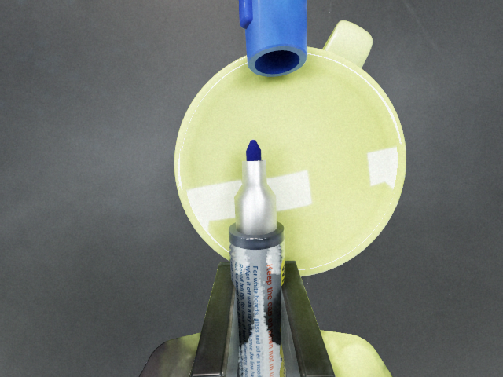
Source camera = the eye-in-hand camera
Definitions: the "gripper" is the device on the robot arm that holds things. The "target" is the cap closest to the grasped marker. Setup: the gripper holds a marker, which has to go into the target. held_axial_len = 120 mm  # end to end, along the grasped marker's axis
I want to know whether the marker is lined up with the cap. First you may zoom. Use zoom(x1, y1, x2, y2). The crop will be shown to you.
zoom(110, 10, 400, 300)
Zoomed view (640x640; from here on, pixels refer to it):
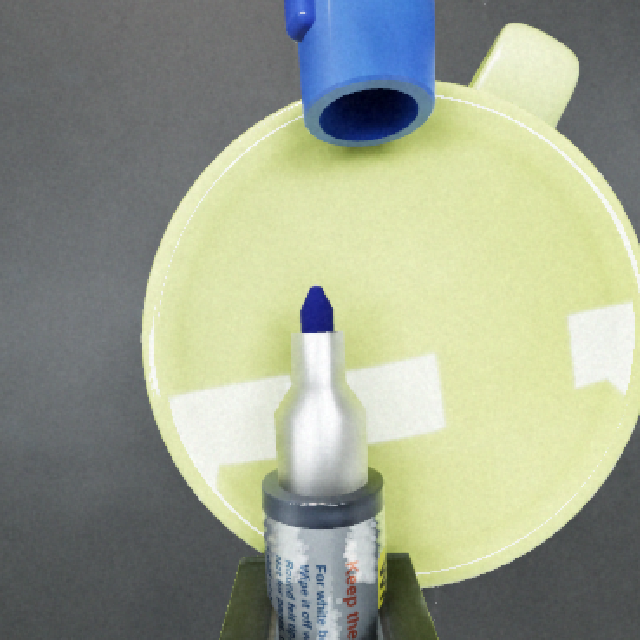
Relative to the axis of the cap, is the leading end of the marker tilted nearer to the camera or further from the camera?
Nearer
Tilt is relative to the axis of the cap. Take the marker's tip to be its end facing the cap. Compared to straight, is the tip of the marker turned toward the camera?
Yes
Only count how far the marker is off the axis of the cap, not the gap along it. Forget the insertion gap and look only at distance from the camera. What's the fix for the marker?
Move it away from the camera.
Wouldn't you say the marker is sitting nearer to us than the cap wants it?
Yes
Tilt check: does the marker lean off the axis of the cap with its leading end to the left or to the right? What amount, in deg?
Right, 1.2°
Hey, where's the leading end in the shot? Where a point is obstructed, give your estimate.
(315, 284)
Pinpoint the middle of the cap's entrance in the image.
(368, 117)
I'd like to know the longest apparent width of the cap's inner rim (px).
100 px
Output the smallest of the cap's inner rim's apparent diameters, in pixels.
51 px
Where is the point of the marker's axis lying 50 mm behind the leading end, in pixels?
(327, 617)
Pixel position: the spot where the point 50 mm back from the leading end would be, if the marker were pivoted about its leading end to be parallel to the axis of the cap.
(333, 635)
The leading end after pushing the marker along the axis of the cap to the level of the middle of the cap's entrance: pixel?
(307, 112)
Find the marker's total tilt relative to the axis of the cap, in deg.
4.6°
